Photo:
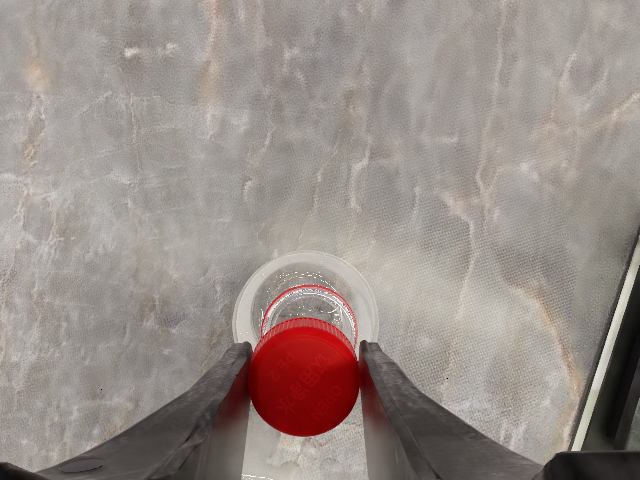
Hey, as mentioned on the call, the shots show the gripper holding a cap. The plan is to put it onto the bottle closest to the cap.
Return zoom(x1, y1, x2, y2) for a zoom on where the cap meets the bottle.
zoom(200, 210, 470, 480)
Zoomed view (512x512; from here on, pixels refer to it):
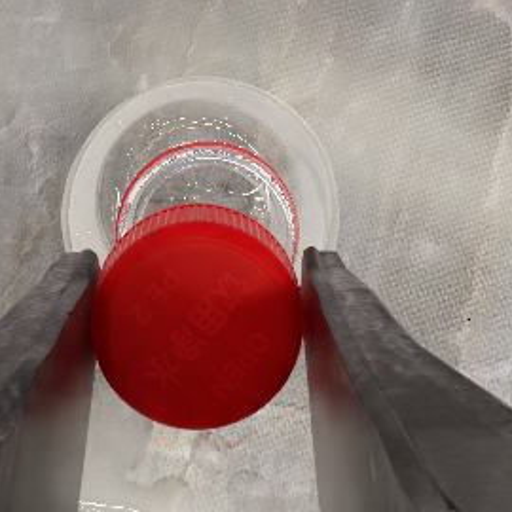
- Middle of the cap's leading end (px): (197, 304)
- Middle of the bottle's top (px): (208, 239)
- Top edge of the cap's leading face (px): (198, 202)
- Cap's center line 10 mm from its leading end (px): (197, 327)
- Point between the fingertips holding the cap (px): (196, 246)
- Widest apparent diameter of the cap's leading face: 205 px
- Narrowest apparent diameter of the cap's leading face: 201 px
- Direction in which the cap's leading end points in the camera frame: [-0.03, -0.06, 1.00]
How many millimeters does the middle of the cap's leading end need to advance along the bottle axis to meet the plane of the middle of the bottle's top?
Hard to tell from nearly end-on: about 0 to 12 mm. A side view would help.
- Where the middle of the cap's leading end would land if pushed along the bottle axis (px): (197, 301)
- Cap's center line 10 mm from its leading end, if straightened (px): (198, 315)
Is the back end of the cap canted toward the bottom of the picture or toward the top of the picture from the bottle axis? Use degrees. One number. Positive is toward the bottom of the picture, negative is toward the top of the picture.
9
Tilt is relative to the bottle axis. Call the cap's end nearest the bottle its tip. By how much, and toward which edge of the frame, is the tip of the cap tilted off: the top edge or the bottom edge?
9° toward the top edge
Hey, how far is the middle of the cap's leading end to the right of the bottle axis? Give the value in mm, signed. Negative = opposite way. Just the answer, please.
-2
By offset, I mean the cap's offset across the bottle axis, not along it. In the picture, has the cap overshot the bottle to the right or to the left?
It has overshot to the left.
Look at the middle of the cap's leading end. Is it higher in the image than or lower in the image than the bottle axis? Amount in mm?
Lower, 9 mm
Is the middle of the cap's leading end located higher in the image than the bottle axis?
No
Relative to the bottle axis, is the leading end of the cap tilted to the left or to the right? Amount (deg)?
Right, 1 deg
